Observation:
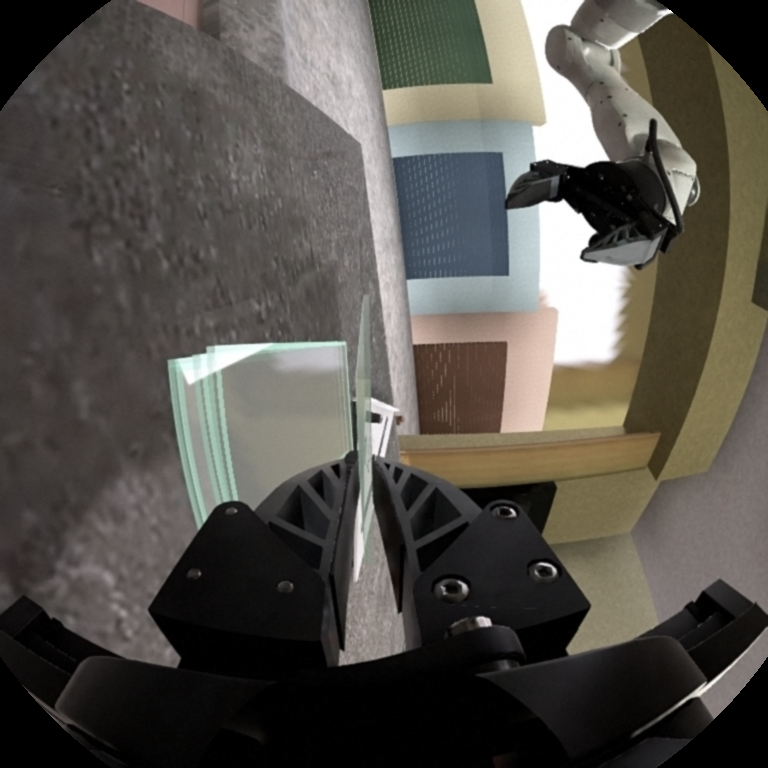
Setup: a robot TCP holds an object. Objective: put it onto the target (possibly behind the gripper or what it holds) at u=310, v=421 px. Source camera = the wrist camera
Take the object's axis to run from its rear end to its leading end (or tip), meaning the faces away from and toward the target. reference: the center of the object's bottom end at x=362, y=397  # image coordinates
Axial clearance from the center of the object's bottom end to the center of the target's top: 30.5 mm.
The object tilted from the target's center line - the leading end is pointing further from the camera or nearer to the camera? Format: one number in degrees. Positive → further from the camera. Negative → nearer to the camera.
-13
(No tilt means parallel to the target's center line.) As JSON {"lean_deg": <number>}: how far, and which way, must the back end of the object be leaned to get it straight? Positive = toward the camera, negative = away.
{"lean_deg": 13}
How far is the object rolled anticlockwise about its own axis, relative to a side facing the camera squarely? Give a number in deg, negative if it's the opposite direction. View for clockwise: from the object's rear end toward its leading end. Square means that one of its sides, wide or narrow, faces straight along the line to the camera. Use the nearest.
26
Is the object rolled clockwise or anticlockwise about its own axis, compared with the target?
Anticlockwise
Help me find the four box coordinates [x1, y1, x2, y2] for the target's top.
[209, 341, 353, 572]
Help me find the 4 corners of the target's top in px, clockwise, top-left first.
x=209, y=342, x=346, y=341, x=353, y=452, x=250, y=572
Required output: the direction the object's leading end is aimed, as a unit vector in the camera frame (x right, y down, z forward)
[-1.00, 0.01, -0.05]
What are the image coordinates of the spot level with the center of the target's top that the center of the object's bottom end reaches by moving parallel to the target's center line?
x=310, y=398
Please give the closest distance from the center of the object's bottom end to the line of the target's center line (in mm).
13.1 mm
